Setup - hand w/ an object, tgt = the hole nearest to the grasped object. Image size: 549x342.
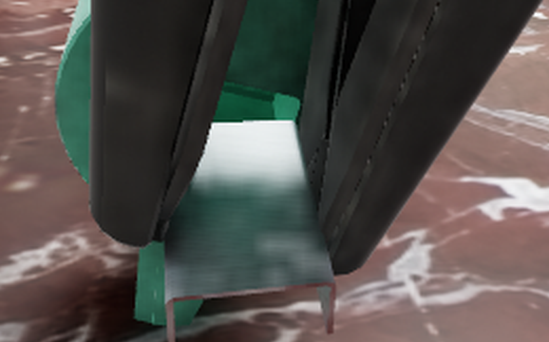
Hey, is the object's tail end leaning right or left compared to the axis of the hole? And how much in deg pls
2 deg right
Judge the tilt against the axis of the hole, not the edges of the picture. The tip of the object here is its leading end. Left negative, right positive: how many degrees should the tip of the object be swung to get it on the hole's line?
2°
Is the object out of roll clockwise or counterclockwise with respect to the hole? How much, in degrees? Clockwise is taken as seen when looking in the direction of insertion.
15 deg counterclockwise
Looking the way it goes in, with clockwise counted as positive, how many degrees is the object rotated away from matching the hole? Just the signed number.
-15
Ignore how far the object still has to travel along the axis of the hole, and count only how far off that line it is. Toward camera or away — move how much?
1.7 mm away from the camera.
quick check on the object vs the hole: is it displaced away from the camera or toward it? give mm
toward the camera, 1.7 mm
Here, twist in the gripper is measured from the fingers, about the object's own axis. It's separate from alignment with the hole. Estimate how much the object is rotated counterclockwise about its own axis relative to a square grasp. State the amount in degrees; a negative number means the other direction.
13
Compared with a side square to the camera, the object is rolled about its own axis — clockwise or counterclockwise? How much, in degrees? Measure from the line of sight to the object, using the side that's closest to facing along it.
6 deg clockwise
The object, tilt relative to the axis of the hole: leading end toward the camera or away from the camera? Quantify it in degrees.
5 deg toward
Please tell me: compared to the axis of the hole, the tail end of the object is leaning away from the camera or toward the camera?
away
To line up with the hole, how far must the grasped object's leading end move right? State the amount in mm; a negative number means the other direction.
-0.3
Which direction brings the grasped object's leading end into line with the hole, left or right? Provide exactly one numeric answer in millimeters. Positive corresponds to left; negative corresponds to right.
0.3
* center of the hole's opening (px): (225, 115)
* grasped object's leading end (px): (230, 147)
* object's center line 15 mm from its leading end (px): (244, 248)
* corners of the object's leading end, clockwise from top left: (160, 125), (297, 119), (295, 168), (163, 176)
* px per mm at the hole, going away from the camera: 8.0
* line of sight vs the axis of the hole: 29 deg
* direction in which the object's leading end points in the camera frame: [-0.29, -0.58, 0.76]
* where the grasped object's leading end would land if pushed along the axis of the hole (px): (227, 102)
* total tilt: 5 deg
